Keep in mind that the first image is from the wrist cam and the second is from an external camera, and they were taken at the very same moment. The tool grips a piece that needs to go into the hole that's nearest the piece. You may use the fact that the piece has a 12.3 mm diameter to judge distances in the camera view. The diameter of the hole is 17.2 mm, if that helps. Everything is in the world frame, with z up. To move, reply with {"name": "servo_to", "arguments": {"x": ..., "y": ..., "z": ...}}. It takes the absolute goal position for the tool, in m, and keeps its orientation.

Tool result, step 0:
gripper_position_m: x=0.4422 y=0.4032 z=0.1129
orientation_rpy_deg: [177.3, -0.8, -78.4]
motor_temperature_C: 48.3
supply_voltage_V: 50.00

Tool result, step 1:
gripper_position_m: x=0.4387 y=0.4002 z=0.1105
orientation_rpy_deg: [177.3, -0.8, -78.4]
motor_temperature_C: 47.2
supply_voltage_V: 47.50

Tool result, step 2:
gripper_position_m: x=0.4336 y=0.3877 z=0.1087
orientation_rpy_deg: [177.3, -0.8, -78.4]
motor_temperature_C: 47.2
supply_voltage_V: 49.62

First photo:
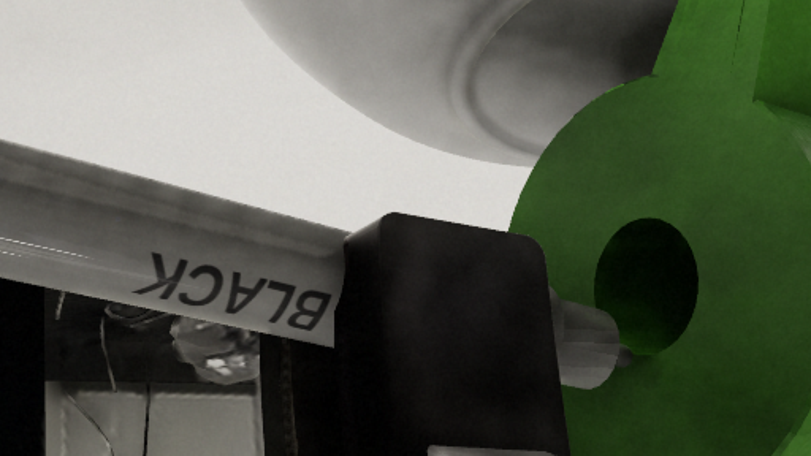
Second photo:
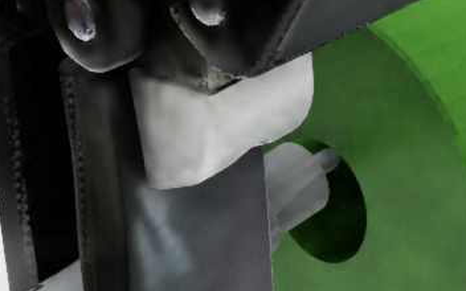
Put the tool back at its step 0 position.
{"name": "servo_to", "arguments": {"x": 0.4422, "y": 0.4032, "z": 0.1129}}
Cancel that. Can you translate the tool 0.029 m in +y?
{"name": "servo_to", "arguments": {"x": 0.4336, "y": 0.4167, "z": 0.1087}}
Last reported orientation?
[177.3, -0.8, -78.4]
